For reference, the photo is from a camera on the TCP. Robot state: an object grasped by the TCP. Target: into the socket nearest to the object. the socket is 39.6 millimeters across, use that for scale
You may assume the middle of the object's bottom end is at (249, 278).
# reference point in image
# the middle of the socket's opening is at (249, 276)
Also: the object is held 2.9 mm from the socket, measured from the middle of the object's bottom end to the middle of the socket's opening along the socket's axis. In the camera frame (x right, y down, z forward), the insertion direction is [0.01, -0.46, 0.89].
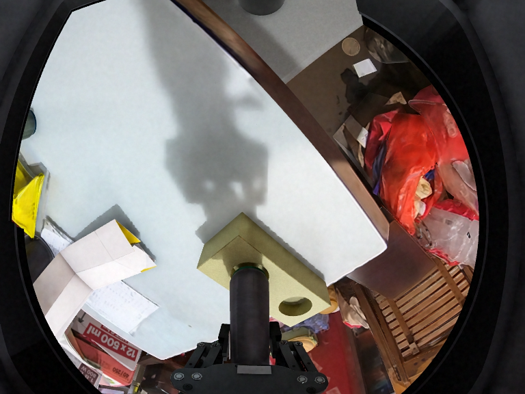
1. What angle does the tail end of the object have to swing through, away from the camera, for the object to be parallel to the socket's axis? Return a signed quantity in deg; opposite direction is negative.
4

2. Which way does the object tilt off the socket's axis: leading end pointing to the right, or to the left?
Left

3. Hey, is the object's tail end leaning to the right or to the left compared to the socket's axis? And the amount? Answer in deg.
Right, 3°

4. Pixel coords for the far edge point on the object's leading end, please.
(248, 290)

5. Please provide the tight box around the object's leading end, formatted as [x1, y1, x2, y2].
[232, 266, 266, 290]

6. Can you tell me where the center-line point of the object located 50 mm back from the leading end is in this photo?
(249, 317)

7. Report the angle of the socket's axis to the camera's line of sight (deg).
46°

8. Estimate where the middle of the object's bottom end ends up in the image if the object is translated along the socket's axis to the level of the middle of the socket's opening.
(249, 276)
